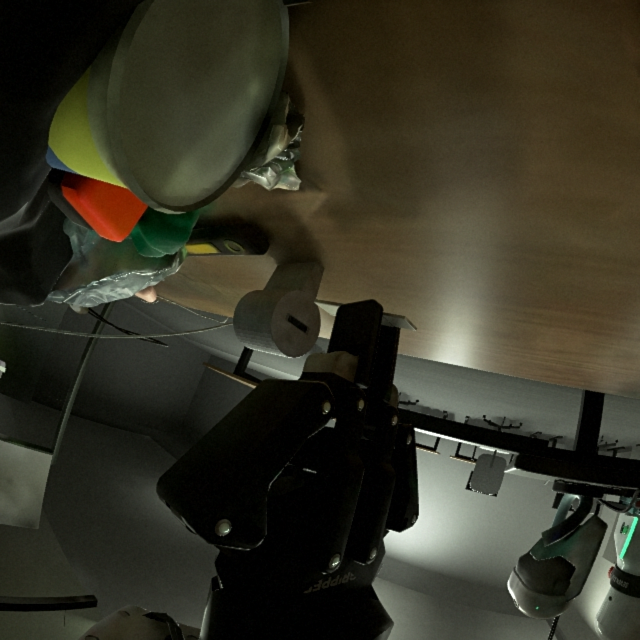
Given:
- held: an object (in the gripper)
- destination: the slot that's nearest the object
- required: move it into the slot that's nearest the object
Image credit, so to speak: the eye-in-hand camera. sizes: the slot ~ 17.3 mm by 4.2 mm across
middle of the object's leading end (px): [323, 307]
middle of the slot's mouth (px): [297, 324]
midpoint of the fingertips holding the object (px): [370, 314]
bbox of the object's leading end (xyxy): [312, 298, 332, 315]
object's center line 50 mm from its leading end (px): [400, 322]
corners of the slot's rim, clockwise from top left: [289, 314], [307, 327], [305, 333], [287, 321]
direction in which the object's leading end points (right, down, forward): [-0.65, -0.16, 0.75]
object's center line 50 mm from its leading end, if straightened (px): [407, 311]
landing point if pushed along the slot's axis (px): [291, 305]
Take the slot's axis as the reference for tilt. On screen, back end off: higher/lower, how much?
Lower, 6°
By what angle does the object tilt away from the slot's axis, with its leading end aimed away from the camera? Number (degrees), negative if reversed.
6
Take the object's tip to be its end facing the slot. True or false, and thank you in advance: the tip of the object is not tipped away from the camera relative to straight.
False
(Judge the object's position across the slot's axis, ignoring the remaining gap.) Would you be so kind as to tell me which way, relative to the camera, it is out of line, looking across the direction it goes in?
Toward the camera
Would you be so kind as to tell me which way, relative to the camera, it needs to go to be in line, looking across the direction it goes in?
Away from the camera
